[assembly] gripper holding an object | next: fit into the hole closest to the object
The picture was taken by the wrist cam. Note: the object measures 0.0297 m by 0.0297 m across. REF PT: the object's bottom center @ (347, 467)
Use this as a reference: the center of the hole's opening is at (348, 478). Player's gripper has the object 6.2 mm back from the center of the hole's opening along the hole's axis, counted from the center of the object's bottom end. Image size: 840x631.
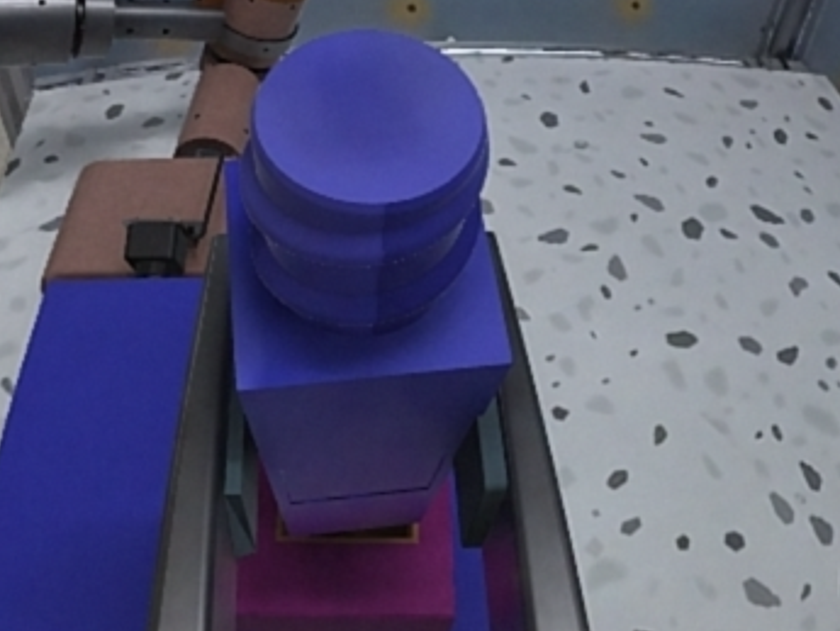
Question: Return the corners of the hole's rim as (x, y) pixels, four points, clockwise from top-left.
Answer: (289, 423), (411, 424), (412, 537), (281, 536)
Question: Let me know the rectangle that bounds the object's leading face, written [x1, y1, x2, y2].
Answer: [278, 400, 419, 537]
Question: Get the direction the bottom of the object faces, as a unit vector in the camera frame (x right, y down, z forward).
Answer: [-0.02, 0.33, 0.94]
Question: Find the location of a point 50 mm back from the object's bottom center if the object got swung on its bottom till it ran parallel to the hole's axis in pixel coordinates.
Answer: (340, 336)
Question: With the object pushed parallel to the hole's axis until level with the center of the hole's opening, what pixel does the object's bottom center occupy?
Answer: (348, 479)
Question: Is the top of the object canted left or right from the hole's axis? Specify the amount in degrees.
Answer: Right, 2°
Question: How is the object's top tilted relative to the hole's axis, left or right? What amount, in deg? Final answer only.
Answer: Right, 2°
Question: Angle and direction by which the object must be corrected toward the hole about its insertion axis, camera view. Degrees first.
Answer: 8° clockwise
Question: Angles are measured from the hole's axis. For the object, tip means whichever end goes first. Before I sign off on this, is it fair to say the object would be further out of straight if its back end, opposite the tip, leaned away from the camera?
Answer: No
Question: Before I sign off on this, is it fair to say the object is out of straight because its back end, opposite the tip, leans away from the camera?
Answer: No
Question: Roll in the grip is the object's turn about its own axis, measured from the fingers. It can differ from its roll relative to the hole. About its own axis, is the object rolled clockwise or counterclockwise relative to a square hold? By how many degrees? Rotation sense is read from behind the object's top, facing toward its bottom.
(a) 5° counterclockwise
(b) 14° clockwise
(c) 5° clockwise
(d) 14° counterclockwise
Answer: a
